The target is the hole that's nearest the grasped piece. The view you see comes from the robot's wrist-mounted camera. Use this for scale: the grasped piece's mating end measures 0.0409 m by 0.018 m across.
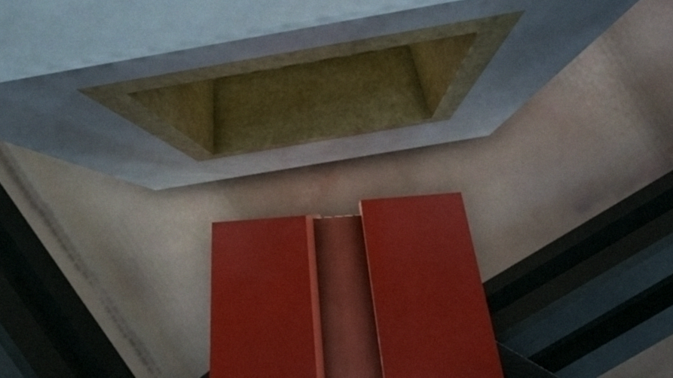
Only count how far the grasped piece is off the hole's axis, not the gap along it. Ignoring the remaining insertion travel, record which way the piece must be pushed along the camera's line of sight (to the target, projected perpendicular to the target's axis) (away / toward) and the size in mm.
Toward, 11.8 mm
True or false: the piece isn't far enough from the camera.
False
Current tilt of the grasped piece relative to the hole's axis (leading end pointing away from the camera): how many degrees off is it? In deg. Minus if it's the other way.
-8
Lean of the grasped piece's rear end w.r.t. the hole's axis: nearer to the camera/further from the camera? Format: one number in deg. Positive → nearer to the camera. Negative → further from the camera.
-8
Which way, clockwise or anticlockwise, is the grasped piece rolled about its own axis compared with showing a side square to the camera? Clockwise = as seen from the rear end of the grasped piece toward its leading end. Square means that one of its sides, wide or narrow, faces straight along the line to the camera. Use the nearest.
Anticlockwise
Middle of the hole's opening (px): [312, 108]
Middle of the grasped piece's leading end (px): [336, 204]
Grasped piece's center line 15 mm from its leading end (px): [345, 288]
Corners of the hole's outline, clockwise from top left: [125, 93], [479, 31], [431, 118], [213, 154]
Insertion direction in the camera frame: [-0.14, -0.93, 0.33]
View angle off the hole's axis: 59 deg
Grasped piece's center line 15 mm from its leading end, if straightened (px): [349, 290]
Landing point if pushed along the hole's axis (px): [326, 136]
